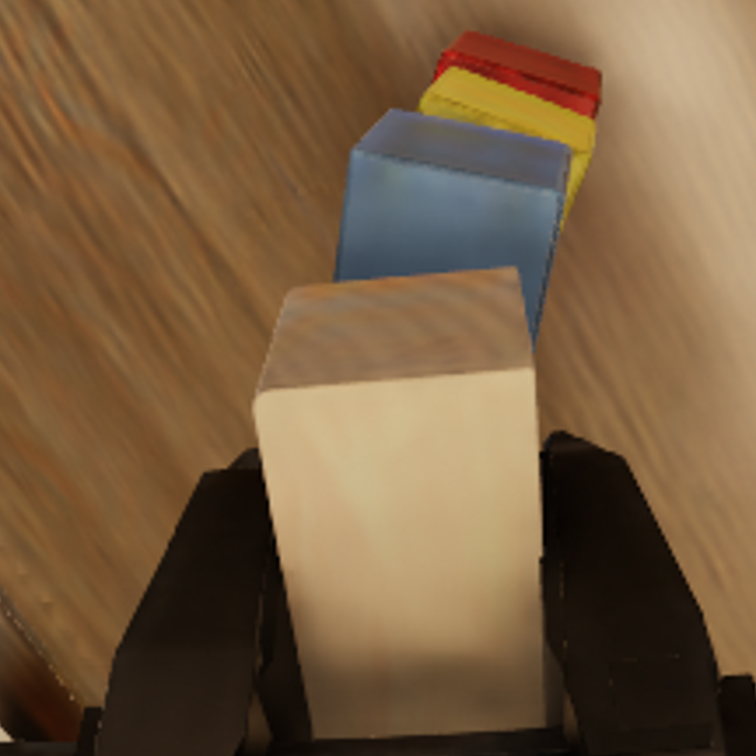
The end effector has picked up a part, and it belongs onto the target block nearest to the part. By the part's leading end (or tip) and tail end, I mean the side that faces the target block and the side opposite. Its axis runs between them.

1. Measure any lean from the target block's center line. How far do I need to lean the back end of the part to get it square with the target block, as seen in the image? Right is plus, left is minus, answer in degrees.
-8°

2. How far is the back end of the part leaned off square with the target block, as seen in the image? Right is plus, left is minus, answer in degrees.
8°

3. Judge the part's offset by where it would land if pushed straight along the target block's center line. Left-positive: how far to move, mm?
4.9 mm

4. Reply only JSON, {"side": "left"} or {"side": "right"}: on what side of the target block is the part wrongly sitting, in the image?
{"side": "right"}

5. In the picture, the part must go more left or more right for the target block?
More left

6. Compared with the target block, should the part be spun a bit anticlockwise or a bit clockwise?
clockwise

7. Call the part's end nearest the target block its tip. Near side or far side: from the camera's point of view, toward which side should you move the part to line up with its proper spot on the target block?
Near side
